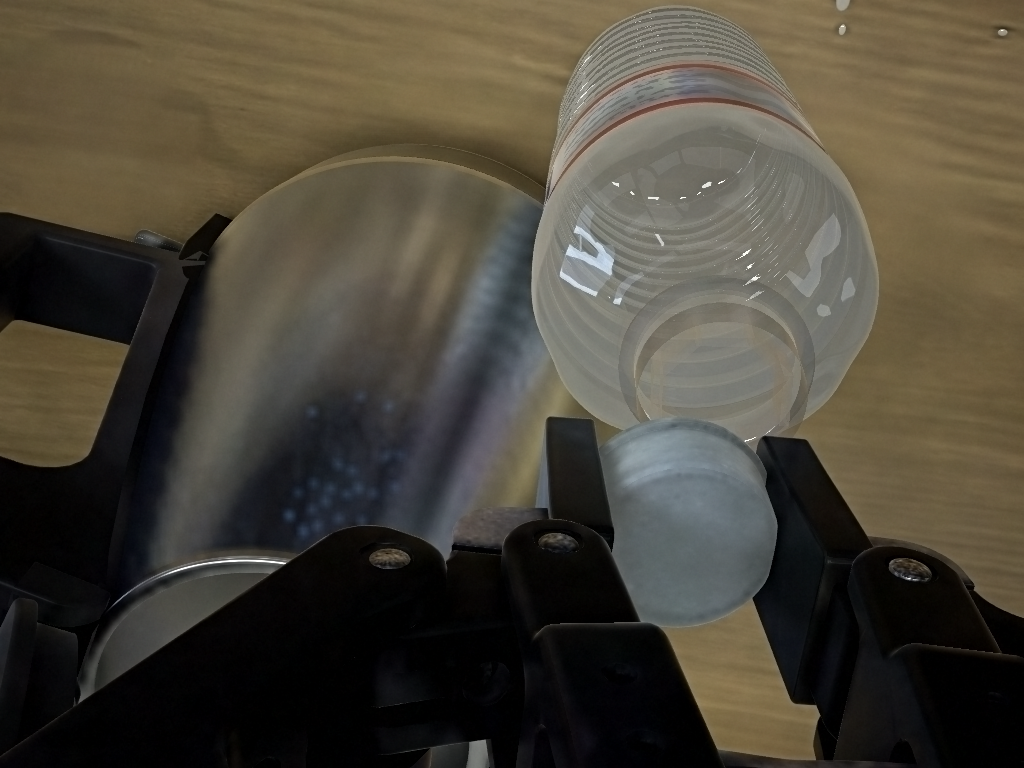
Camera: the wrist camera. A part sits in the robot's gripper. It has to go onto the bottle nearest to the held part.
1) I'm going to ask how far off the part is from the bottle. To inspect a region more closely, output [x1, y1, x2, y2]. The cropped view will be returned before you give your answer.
[510, 340, 910, 740]
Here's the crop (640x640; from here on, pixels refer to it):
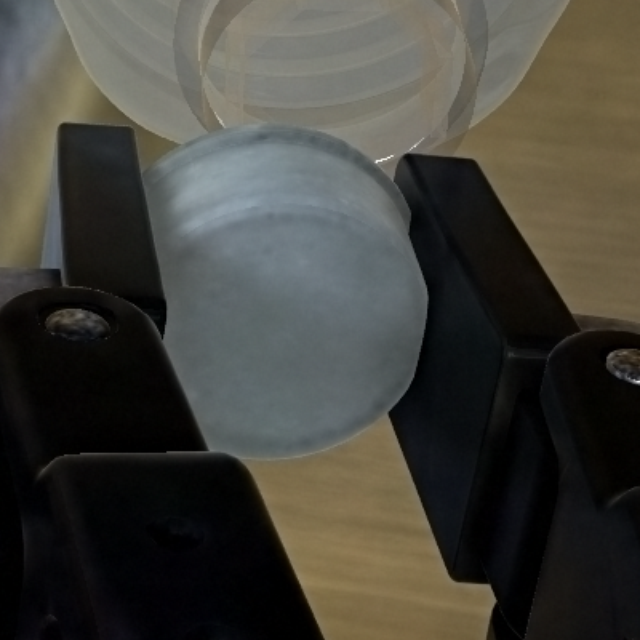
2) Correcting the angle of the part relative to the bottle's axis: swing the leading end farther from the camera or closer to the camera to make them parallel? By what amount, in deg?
closer, 1°
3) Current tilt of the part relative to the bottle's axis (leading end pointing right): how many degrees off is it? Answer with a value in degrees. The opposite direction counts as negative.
-5
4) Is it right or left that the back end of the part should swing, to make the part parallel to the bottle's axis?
left
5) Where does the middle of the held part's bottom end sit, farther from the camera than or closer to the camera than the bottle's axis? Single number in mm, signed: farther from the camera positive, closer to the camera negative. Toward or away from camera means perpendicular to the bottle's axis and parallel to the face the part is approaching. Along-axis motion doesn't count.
10.3
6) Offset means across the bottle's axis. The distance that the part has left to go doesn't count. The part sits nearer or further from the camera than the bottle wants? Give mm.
Further, 10.3 mm.
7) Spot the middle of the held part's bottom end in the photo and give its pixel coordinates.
(257, 264)
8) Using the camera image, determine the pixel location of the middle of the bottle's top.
(338, 96)
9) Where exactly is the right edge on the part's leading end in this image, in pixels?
(416, 239)
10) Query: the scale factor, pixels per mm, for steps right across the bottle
10.9
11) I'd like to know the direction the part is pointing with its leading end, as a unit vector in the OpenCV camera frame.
[-0.01, -0.42, 0.91]
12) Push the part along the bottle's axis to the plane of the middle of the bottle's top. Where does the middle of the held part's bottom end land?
(252, 203)
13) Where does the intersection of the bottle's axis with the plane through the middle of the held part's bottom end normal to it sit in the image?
(349, 154)
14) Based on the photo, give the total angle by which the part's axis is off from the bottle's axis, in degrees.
5°
